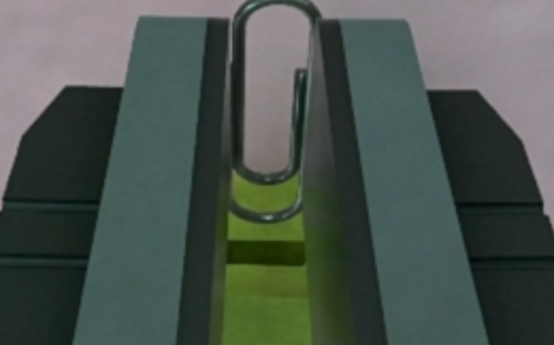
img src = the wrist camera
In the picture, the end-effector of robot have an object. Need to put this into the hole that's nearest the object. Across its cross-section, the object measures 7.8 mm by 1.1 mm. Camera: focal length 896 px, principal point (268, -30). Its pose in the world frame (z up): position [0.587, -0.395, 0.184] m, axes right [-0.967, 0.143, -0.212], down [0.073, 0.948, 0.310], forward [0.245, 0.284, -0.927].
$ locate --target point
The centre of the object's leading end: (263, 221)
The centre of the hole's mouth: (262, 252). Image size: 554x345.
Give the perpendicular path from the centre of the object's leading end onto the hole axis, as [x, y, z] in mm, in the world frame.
[2.4, -1.0, -2.4]
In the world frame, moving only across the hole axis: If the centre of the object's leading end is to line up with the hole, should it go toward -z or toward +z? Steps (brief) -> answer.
Move to the right ≈ -1.1 mm, along [-0.91, -0.15, -0.40]
Move away from the viewer ≈ 3.4 mm, along [0.42, -0.35, -0.83]
z: -1.1 × -0.4 + 3.4 × -0.83 = -2.4 mm
Answer: -z
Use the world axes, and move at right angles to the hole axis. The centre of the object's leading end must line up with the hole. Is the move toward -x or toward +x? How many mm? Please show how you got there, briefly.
Move to the right ≈ -1.1 mm, along [-0.91, -0.15, -0.40]
Move away from the viewer ≈ 3.4 mm, along [0.42, -0.35, -0.83]
x: -1.1 × -0.91 + 3.4 × 0.42 = 2.4 mm
Answer: +x, 2.4 mm
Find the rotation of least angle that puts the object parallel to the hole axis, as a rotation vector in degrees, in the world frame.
[-1, 5, 12]
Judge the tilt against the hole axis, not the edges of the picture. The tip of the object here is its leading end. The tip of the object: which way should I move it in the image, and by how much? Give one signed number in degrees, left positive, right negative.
-12°
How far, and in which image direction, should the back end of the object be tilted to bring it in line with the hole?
12° to the left
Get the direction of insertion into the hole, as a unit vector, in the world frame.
[0.02, 0.92, -0.38]
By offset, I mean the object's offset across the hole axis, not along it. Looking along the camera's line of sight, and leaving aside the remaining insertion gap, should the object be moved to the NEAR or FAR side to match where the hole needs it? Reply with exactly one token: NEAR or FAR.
FAR
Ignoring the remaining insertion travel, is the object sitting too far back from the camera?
No.
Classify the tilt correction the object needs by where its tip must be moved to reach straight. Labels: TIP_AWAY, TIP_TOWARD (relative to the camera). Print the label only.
TIP_TOWARD
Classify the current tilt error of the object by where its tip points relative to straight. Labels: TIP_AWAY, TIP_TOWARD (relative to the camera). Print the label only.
TIP_AWAY
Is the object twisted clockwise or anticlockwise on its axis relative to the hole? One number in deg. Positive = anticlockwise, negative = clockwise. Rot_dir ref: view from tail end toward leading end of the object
9
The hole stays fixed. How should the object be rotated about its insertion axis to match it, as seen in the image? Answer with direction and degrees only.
clockwise 9 degrees
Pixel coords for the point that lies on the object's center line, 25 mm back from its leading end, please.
(272, 26)
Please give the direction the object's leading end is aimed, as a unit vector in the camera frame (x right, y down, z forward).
[-0.03, 0.77, 0.64]
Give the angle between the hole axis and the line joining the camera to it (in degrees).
35°
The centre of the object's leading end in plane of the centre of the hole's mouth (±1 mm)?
no
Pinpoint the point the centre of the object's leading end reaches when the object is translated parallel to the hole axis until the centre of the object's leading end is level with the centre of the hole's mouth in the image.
(282, 276)
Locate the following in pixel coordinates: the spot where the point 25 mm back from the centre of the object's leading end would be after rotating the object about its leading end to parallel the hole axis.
(198, 29)
